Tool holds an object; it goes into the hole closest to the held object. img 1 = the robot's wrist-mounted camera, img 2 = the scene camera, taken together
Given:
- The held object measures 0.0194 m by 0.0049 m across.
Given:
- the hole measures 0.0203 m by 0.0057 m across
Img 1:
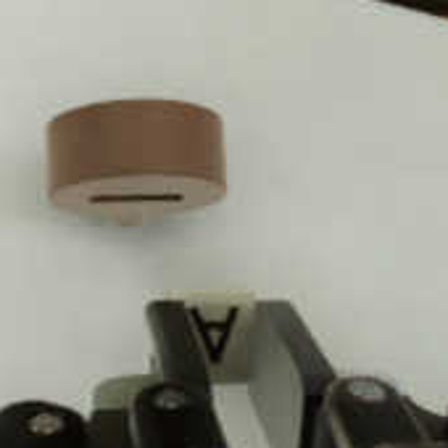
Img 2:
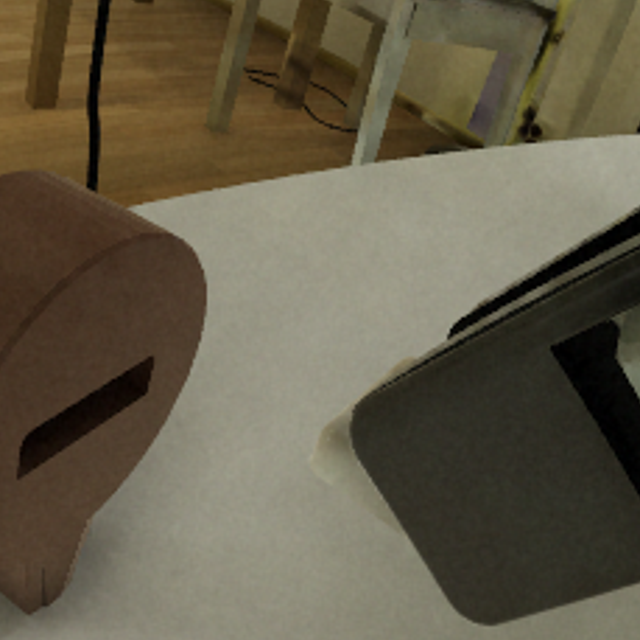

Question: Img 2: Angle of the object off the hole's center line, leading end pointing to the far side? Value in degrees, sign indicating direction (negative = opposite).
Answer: +1.1
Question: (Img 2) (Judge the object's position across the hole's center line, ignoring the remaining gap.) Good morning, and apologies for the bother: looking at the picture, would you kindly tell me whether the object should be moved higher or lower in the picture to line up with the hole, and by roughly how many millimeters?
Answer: Lower, by 15 mm
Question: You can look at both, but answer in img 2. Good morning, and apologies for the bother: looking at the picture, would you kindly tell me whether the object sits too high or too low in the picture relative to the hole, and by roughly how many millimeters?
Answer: Too high, by 15 mm
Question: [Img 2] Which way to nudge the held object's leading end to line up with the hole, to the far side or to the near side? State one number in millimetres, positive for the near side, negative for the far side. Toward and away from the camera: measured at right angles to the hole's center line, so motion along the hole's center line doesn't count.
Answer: +5
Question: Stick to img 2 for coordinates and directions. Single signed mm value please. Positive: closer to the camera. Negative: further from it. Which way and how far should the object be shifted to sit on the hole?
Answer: 5
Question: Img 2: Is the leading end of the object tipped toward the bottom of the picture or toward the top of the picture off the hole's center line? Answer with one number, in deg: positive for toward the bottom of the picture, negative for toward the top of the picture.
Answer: +0.1
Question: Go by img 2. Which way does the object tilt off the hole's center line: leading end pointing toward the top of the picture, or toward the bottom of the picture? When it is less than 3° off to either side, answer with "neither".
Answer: neither
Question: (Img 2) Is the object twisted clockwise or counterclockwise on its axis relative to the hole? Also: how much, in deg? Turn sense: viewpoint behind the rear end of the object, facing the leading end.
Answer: counterclockwise, 1.0°
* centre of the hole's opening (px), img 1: (137, 198)
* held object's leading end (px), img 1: (211, 289)
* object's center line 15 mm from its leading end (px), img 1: (214, 363)
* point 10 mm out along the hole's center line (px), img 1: (139, 244)
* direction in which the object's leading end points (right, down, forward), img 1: [-0.02, -0.99, 0.14]
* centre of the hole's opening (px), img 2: (89, 413)
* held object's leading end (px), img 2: (359, 403)
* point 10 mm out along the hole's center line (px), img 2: (168, 467)
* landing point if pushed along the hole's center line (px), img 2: (186, 296)
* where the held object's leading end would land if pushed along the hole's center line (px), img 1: (205, 187)
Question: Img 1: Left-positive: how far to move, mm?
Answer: 14 mm
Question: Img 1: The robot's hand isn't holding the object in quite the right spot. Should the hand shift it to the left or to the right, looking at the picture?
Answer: It should shift it to the left.
